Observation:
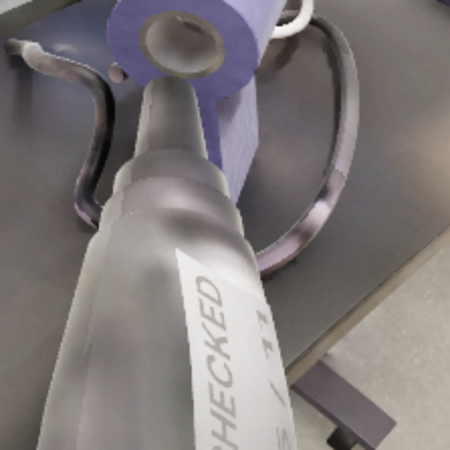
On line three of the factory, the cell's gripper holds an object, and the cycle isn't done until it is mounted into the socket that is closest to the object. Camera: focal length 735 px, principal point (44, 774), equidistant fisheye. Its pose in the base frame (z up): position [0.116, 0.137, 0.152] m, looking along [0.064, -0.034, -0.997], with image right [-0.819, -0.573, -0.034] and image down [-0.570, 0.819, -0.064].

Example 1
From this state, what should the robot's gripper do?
Tilt the object's rear end 16° to the left, pivoting on its leading end. Shift the object 3.0 mm to the left and 1.2 mm further from the camera. Then slide it straight in.

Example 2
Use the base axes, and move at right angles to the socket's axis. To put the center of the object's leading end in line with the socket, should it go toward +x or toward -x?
+x

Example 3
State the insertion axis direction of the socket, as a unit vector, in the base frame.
[0.27, -0.96, 0.00]

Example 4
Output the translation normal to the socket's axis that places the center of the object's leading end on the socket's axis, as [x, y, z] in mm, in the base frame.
[3.1, 0.8, -0.2]

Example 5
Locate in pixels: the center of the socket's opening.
(181, 45)

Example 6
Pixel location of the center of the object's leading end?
(169, 93)

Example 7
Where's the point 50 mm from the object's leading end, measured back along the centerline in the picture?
(170, 271)

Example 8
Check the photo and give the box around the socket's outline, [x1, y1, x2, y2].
[145, 16, 217, 73]

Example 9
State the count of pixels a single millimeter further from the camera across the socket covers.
3.5

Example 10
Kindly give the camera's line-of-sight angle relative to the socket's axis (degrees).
30°

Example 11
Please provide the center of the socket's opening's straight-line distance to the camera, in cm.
18.6 cm

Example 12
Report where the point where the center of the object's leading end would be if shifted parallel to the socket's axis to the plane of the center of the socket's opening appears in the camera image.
(196, 47)

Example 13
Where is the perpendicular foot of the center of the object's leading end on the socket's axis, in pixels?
(154, 90)

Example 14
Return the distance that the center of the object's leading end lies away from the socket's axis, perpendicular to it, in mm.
3.2 mm
